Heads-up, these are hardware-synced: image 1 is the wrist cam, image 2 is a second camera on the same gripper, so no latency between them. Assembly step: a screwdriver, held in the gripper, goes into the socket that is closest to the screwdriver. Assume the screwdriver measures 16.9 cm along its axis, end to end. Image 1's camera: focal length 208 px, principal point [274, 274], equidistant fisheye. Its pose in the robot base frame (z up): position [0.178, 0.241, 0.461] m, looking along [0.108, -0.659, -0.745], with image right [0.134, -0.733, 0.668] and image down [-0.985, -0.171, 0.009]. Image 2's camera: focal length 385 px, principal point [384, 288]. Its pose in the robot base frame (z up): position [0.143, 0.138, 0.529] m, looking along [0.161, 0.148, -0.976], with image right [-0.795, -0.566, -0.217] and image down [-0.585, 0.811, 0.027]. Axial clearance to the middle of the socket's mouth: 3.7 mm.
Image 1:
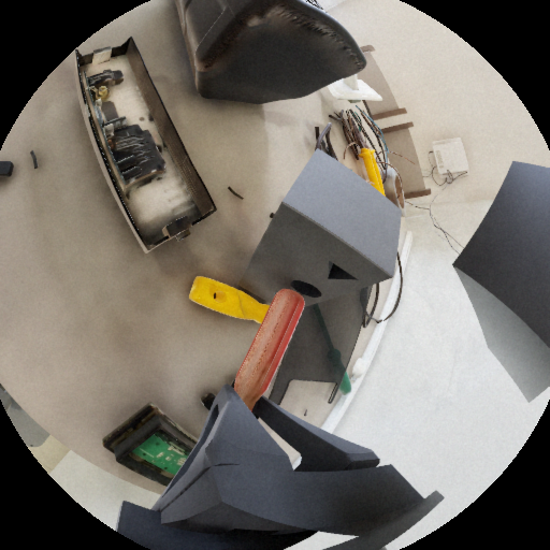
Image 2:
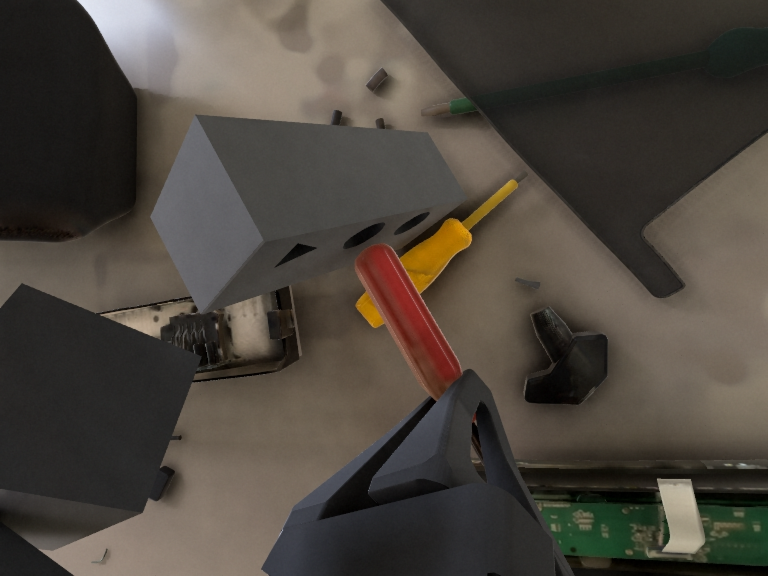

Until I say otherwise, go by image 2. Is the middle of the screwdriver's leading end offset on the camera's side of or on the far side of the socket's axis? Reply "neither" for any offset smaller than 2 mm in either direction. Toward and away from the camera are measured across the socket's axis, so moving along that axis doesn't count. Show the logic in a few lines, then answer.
Image 2: leading end at [367, 248], socket at [364, 236]
Image 1: leading end at [293, 292], socket at [305, 289]
Let g be the gap along the axis, d the offset away from image 2's camera, and s the offset to the right in image 2
s ≈ -1.2 mm
In image 2 it looks 5.0 mm out along the axis: 0.97 g + 0.23 d = 5.0
In image 1 it looks -5.9 mm across the axis (right is positive): -0.84 d + 0.54 s = -5.9
Solving: g = 3.7 mm, d = 6.3 mm
So: Far side

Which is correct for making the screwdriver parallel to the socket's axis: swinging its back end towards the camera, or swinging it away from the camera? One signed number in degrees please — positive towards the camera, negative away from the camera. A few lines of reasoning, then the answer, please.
If it were straight, the screwdriver would be seen about 79° from end-on
It's seen about 78° from end-on
Its back end leans 79 - 78 = 1° towards the camera, so its leading end points away from the camera
So: -1

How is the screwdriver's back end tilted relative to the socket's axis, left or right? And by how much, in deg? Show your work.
Leading end at [367, 248]
50 mm back along its center line: [430, 356]
If it were straight, that would be at [429, 357]
The difference has a component of 0.8 px right
At about 2.54 px/mm, that's 0.8 / 2.54 = 0.3 mm
Its back end leans asin(0.3 / 50) = 0° that way
So: 0°
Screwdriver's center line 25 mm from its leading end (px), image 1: [276, 330]
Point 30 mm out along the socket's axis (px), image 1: [284, 336]
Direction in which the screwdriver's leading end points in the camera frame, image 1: [0.41, -0.83, 0.37]
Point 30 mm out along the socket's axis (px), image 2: [402, 302]
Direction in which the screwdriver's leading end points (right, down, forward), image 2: [-0.50, -0.86, 0.10]
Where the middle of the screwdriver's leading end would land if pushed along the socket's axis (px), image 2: [363, 240]
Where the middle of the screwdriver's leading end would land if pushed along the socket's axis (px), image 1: [296, 286]
